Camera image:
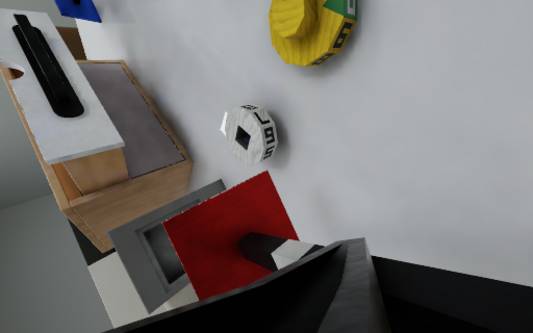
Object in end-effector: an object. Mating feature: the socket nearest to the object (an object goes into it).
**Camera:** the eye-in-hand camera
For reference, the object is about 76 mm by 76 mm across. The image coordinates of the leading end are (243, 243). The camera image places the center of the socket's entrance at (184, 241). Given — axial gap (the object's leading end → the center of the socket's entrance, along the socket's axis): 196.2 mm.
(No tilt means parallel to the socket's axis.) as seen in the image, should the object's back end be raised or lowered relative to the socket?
it should be raised.

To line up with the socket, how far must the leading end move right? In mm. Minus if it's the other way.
+6.5

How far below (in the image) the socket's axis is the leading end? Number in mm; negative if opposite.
-1.5

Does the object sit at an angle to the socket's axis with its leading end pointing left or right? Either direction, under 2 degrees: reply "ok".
Right

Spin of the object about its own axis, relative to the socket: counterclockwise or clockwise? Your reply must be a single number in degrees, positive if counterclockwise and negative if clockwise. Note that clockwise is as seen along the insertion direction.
-1

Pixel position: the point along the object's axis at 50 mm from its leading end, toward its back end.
(285, 257)

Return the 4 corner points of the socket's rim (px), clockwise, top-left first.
(142, 232), (196, 204), (219, 248), (169, 284)

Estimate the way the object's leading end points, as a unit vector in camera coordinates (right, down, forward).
[-0.50, 0.19, 0.84]

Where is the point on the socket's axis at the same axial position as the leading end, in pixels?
(251, 245)

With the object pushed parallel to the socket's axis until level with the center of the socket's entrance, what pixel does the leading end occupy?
(179, 240)
